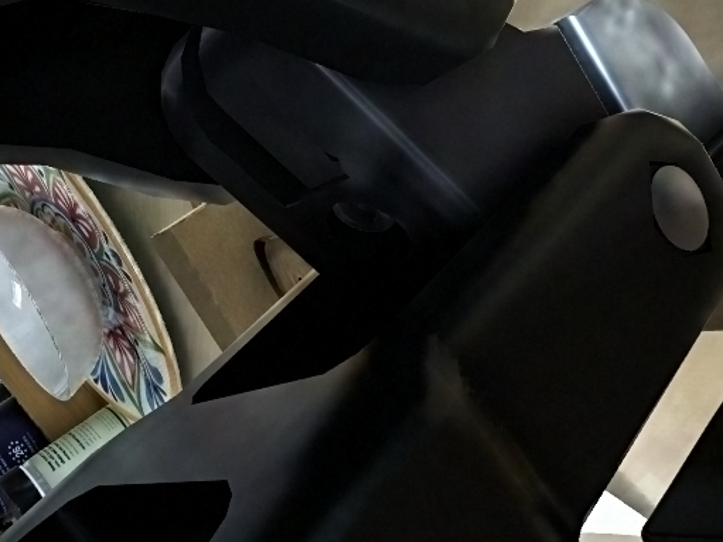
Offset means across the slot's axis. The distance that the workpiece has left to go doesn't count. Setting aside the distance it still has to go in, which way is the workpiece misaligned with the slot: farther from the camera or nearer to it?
Nearer

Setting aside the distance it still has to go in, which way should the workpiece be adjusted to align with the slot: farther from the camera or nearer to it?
Farther

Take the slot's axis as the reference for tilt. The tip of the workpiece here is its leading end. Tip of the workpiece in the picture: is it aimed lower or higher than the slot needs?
higher

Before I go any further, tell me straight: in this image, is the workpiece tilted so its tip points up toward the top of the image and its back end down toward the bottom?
Yes

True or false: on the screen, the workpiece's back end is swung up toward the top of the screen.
False

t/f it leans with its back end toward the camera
true

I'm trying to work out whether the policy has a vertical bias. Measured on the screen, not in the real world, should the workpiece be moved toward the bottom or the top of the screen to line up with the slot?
Bottom

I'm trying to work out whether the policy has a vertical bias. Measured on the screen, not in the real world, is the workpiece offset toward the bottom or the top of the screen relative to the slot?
Top
